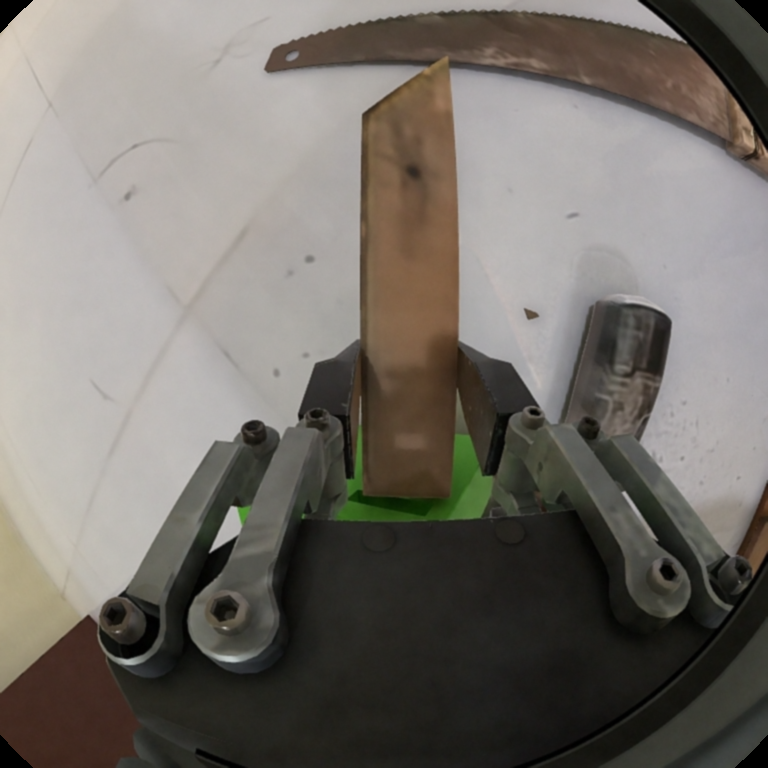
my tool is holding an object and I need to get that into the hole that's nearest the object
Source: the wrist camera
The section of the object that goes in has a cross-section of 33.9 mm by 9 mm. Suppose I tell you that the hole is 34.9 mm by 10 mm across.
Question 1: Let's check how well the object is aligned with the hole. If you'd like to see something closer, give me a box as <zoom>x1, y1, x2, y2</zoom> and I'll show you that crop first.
<zoom>220, 120, 680, 580</zoom>
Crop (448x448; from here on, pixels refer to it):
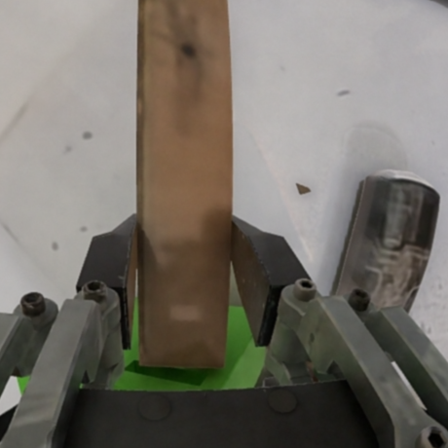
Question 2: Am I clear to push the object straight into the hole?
No. Swing the object's tail end 4° left, pivoting on its leading end. Turn it 26° clockwise, as seen from its tail end. Move the object 7 mm left. Then guide it straight in.
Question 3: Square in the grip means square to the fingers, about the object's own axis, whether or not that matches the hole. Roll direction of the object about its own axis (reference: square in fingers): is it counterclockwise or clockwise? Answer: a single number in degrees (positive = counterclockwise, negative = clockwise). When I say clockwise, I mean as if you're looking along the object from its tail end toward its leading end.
-2
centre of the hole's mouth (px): [164, 372]
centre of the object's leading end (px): [181, 364]
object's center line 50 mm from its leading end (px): [184, 240]
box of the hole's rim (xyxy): [122, 359, 208, 386]
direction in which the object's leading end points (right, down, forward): [0.00, 0.98, 0.18]
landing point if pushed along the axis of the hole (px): [182, 371]
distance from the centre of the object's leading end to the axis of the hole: 7 mm
